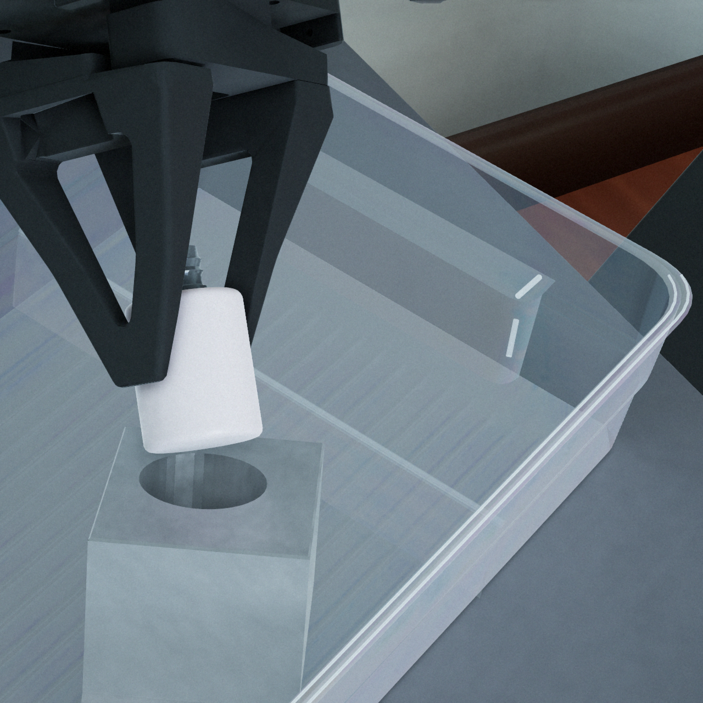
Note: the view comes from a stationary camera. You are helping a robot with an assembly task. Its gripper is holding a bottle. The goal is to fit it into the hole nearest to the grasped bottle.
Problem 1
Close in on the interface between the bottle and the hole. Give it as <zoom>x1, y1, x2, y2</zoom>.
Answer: <zoom>20, 240, 370, 590</zoom>
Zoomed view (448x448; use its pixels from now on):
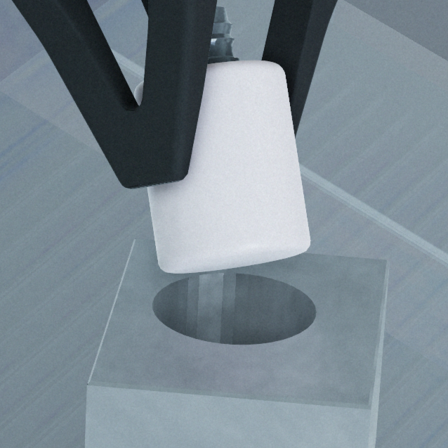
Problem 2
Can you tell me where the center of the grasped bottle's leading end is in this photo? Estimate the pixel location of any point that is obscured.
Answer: (236, 262)
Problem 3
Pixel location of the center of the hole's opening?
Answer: (234, 308)
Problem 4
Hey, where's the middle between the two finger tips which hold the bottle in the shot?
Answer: (205, 184)
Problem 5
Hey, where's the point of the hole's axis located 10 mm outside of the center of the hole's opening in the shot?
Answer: (237, 262)
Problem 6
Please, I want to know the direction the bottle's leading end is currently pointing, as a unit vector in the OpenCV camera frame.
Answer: [0.15, 0.98, -0.11]
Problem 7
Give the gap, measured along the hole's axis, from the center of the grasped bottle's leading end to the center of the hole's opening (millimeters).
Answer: 10.0 mm
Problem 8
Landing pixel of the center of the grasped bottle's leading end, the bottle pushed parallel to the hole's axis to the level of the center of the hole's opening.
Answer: (233, 307)
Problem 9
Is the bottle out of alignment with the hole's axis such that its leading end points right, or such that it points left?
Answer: right
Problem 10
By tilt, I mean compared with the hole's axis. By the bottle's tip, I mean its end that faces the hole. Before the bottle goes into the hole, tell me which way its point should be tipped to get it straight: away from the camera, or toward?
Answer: Away
